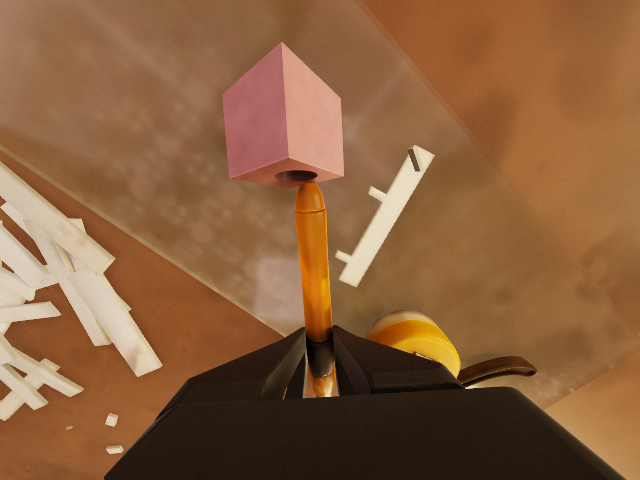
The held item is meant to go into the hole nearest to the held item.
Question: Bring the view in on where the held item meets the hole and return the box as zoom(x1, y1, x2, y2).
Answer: zoom(210, 120, 390, 300)
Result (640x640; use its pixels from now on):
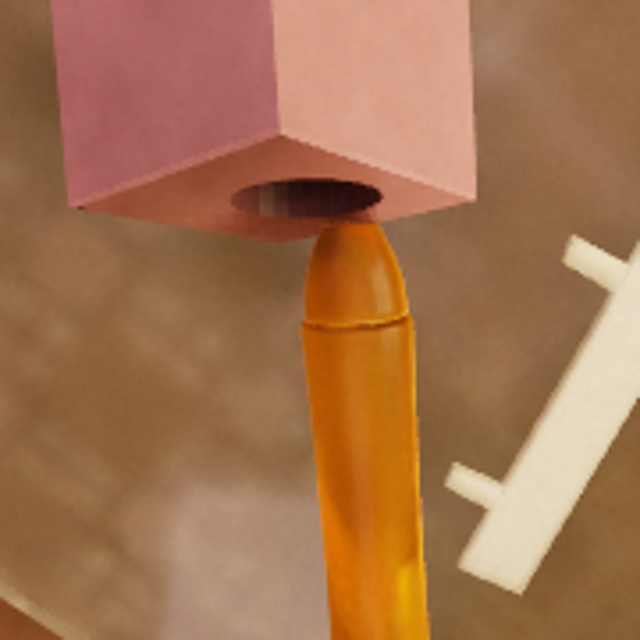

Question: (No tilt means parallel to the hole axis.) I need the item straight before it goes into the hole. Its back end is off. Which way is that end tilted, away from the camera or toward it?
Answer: Away from the camera.

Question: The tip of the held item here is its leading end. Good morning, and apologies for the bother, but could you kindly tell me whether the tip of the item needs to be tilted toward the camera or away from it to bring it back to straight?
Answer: Away

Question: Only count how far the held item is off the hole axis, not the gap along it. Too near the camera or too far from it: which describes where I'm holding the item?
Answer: Too far from it.

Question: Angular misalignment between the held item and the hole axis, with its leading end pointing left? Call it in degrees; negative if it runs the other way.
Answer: +1

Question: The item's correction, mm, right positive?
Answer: -4.6 mm

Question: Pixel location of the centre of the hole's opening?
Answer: (307, 200)

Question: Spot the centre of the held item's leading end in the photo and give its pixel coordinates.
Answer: (349, 223)

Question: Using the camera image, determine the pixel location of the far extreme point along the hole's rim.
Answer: (310, 218)

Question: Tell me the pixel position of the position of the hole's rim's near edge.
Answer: (303, 178)

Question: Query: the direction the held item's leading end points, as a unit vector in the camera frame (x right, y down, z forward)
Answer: [-0.06, -0.95, -0.32]

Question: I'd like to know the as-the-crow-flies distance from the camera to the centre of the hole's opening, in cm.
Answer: 8.0 cm

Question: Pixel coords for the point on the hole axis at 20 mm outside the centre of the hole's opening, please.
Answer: (318, 384)

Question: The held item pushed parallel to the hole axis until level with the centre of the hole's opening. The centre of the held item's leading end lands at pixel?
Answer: (348, 210)

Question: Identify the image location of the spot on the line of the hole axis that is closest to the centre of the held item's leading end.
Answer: (307, 214)

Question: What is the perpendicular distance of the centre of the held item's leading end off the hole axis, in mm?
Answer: 6.8
